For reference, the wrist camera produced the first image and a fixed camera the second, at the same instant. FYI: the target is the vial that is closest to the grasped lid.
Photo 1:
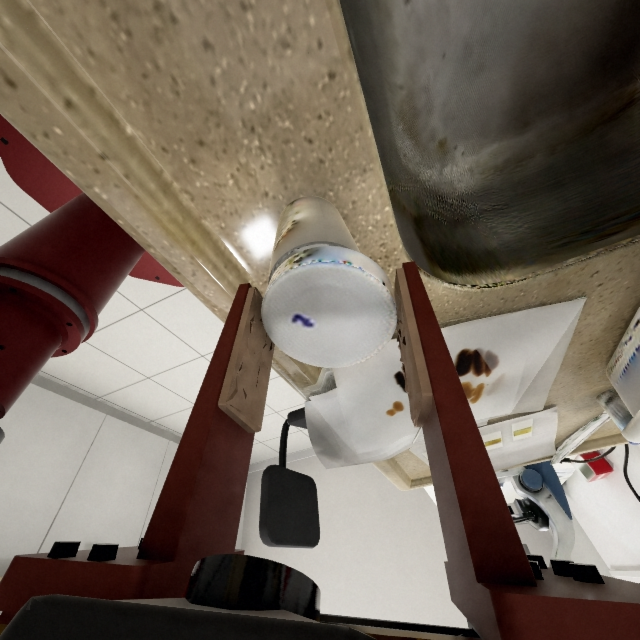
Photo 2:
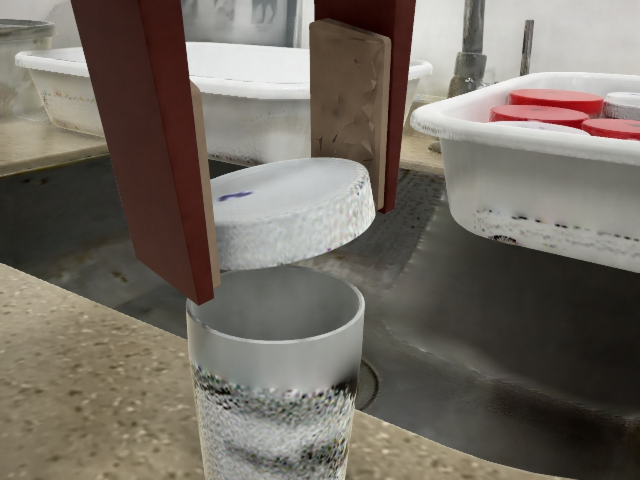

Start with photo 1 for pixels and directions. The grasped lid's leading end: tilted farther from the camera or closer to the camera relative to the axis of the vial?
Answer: farther
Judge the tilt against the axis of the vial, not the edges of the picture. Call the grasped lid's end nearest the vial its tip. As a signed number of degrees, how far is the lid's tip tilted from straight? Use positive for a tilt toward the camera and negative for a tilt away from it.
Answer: -7°
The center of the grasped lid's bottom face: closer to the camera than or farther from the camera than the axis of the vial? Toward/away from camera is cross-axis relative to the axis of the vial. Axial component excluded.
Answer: closer
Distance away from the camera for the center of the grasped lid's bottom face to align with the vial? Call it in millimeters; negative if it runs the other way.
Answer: 3.2
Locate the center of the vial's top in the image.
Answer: (319, 287)
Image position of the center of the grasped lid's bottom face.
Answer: (329, 305)
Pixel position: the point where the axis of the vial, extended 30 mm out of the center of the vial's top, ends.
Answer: (328, 346)
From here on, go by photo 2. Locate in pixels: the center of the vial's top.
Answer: (276, 298)
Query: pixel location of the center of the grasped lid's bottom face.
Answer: (278, 228)
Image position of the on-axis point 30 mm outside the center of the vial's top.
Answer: (276, 164)
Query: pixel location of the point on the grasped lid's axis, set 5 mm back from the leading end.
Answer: (273, 207)
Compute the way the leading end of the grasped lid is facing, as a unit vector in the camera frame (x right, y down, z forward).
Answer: [0.17, 0.92, 0.35]
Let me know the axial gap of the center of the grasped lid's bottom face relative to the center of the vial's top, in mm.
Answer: 14.6
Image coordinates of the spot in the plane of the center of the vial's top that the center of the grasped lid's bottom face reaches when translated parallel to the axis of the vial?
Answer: (277, 290)
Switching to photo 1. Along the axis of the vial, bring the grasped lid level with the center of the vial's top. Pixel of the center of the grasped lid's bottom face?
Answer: (325, 279)
